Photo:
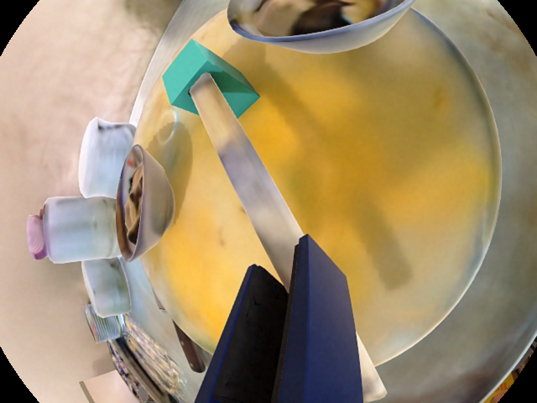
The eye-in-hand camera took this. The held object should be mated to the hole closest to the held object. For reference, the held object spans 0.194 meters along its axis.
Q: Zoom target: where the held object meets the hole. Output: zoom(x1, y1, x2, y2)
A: zoom(130, 50, 250, 170)
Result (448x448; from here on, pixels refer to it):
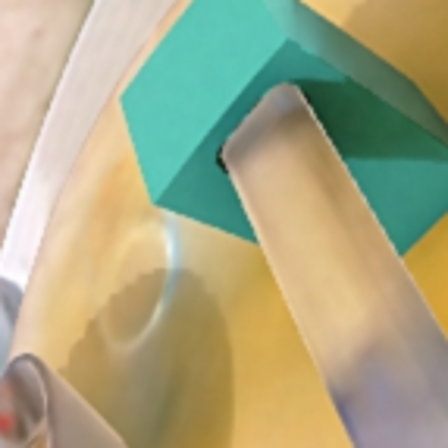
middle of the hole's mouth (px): (261, 130)
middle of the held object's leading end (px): (261, 124)
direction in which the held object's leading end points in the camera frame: [-0.46, -0.84, 0.28]
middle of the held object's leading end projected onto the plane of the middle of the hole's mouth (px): (258, 119)
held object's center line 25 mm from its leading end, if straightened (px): (306, 209)

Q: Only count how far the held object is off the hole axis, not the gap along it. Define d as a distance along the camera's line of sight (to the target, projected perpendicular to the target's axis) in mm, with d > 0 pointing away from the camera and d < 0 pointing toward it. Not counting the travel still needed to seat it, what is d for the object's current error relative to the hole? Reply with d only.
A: -2.6

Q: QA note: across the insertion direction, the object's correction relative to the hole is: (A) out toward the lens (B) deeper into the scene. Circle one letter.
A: B
